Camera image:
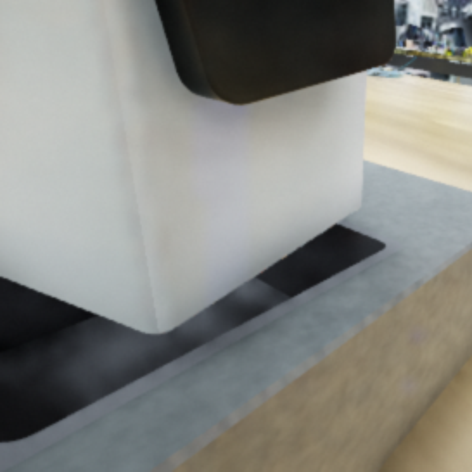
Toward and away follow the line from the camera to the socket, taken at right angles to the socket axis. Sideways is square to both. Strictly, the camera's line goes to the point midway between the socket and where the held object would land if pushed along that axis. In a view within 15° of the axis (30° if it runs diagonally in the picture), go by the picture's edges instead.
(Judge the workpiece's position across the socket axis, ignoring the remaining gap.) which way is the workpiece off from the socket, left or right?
right
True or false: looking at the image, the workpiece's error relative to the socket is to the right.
True
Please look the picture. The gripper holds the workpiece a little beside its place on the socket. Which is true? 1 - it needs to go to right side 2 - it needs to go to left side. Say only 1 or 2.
2
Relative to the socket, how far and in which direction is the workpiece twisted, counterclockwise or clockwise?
It's twisted 13° counterclockwise.
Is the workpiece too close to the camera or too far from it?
Too far
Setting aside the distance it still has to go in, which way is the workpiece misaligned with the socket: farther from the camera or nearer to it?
Farther
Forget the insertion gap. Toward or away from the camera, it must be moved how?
Toward the camera
